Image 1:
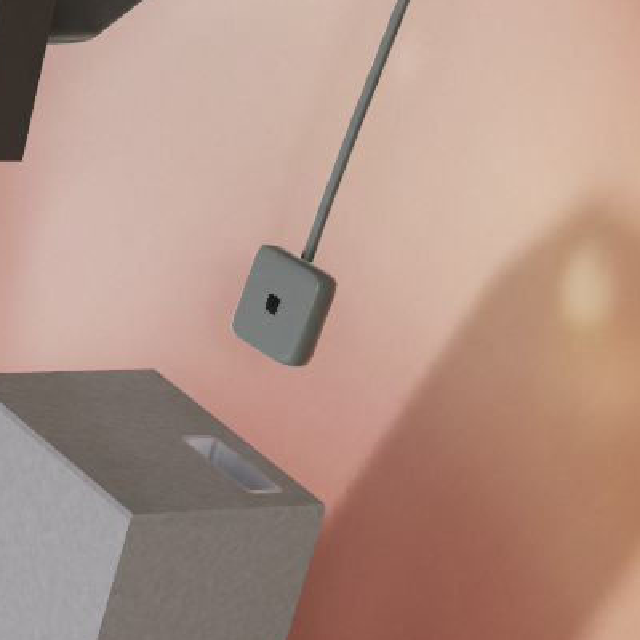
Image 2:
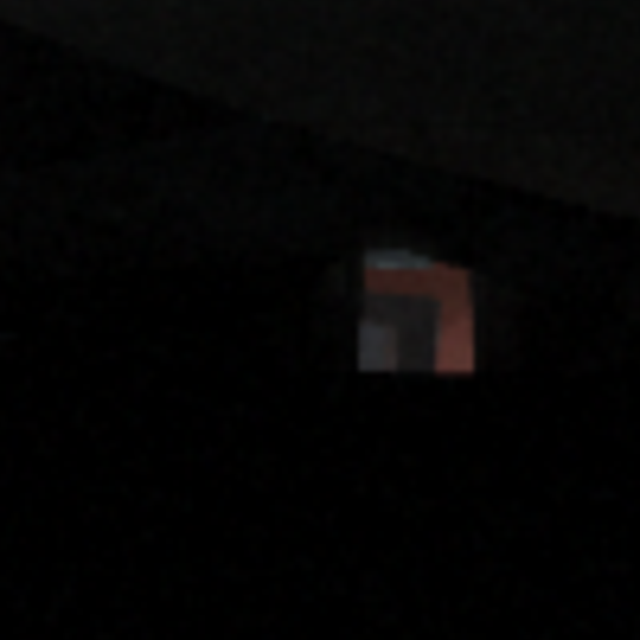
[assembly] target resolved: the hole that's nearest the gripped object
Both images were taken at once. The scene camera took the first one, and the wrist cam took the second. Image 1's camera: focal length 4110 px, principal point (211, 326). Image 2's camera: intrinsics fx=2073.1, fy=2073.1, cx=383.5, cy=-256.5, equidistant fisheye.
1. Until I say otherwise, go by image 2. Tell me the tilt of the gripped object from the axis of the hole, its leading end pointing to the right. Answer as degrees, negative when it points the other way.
2.3

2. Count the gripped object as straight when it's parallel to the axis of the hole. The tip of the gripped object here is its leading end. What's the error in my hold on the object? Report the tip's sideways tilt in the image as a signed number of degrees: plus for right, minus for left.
2.3°

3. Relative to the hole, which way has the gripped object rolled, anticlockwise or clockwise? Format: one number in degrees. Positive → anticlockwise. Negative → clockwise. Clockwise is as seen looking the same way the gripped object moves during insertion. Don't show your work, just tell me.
2.7

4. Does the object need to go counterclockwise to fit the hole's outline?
No

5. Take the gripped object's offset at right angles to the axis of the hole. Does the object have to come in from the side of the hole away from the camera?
No

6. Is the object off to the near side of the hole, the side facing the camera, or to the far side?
near

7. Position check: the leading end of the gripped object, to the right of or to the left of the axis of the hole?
right

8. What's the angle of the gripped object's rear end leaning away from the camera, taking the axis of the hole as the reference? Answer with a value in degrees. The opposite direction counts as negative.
7.9
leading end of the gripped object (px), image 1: (266, 352)
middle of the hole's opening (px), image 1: (231, 464)
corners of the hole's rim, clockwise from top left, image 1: (184, 439), (216, 438), (279, 488), (247, 490)
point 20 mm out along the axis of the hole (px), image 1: (278, 299)
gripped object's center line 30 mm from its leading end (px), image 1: (363, 96)
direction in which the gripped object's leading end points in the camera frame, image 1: [-0.34, 0.91, 0.23]
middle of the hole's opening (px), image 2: (310, 341)
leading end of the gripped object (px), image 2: (365, 256)
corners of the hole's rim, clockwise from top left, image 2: (236, 310), (388, 327), (385, 373), (230, 356)
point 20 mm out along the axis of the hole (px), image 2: (328, 184)
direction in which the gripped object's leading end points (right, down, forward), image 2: [-0.06, 0.86, 0.50]
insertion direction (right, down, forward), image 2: [-0.09, 0.78, 0.62]
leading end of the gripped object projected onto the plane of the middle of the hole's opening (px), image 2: (348, 372)
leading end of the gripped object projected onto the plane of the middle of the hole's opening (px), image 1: (230, 478)

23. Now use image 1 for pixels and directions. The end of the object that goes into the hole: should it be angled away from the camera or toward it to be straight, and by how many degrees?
Away from the camera, 6.9°

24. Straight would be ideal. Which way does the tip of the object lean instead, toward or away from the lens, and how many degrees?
Toward the lens, 6.9°

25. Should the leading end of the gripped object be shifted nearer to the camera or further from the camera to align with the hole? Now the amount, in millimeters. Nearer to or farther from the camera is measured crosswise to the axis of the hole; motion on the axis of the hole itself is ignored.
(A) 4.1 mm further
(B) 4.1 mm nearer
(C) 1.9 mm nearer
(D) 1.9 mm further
A

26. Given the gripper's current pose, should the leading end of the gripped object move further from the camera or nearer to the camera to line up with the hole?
further
